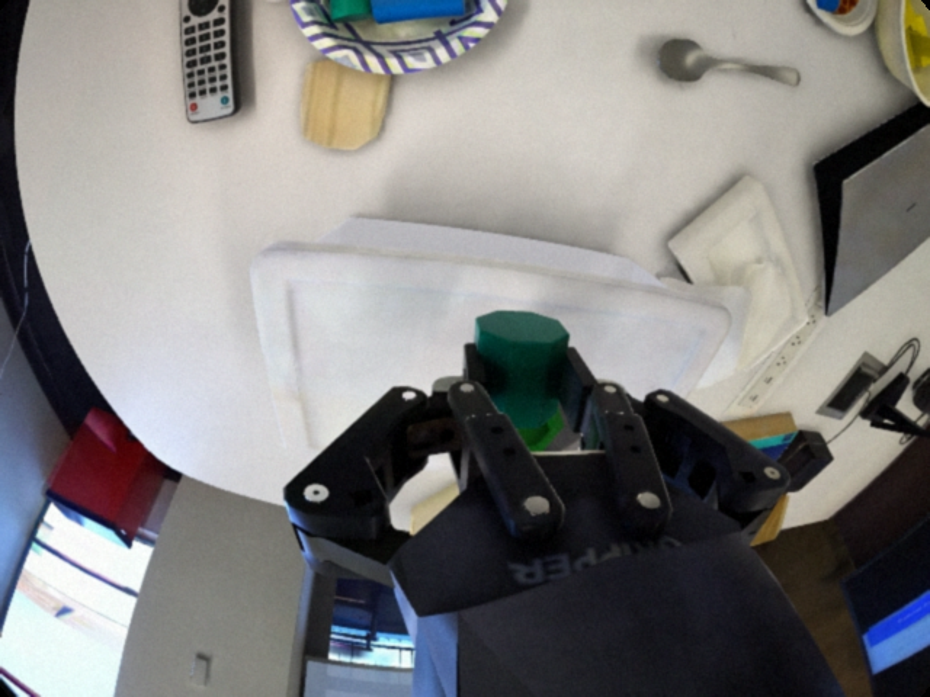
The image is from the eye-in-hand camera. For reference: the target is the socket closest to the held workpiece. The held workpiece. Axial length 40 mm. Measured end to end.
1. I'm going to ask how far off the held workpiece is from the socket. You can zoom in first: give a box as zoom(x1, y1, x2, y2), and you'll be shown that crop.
zoom(410, 330, 610, 530)
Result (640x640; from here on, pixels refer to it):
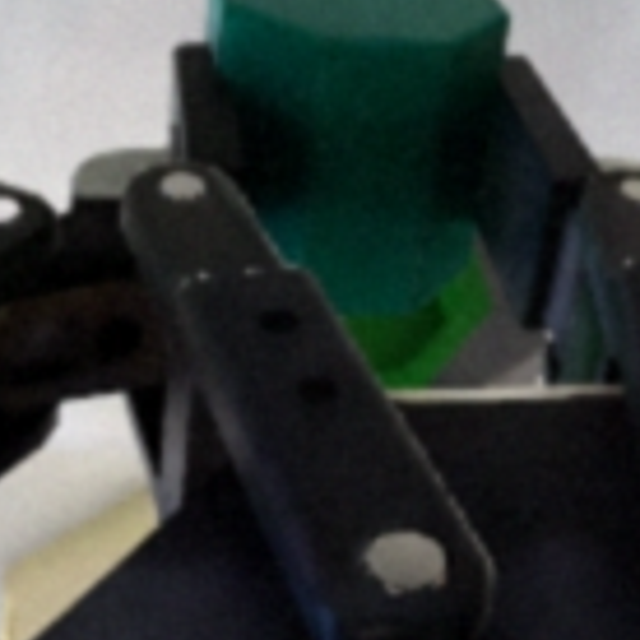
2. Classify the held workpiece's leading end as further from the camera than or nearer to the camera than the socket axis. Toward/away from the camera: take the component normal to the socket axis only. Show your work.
Leading end at [329, 243], socket at [328, 271]
Gap along the axis ≈ 11.8 mm
Pushed straight in, it lands at [324, 296]
Its miss has a component of 24.6 px nearer to the camera
Scale that way ≈ 4.94 px/mm
Offset = 24.6 / 4.94 = 5.0 mm
So: nearer
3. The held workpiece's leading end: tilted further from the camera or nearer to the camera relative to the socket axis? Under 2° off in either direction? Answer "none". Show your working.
If it were straight, the held workpiece would be seen about 43° from end-on
It's seen about 58° from end-on
Its back end leans 58 - 43 = 15° further from the camera, so its leading end points nearer to the camera
So: nearer
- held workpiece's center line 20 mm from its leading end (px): [344, 120]
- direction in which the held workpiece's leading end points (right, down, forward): [-0.05, 0.91, 0.41]
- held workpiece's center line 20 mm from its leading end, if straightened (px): [337, 141]
